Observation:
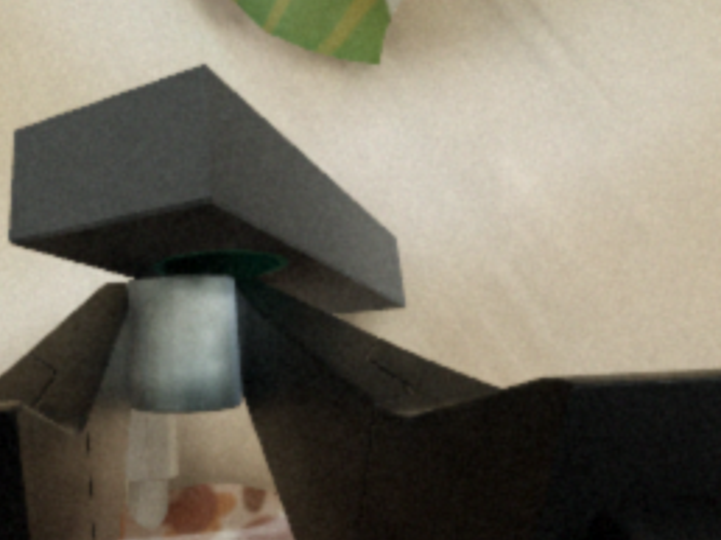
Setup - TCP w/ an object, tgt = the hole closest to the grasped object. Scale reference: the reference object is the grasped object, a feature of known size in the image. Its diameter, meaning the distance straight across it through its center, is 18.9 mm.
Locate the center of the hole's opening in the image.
(219, 266)

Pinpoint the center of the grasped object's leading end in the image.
(179, 279)

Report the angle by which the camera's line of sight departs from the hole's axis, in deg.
77.6

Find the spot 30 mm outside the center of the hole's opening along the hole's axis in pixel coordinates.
(229, 457)

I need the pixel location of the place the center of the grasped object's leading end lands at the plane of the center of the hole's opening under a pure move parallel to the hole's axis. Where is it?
(179, 272)

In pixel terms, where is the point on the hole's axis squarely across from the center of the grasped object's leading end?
(220, 273)

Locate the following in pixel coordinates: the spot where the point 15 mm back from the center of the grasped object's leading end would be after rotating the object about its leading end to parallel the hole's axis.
(182, 367)

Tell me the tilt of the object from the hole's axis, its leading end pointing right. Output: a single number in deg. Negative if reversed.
-0.7

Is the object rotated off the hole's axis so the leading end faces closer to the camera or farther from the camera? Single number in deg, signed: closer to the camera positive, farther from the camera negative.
5.8

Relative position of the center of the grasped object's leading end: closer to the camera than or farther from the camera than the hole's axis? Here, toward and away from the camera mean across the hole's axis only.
Farther

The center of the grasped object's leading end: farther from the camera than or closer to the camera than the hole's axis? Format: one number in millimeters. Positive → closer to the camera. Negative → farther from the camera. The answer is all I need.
-3.9
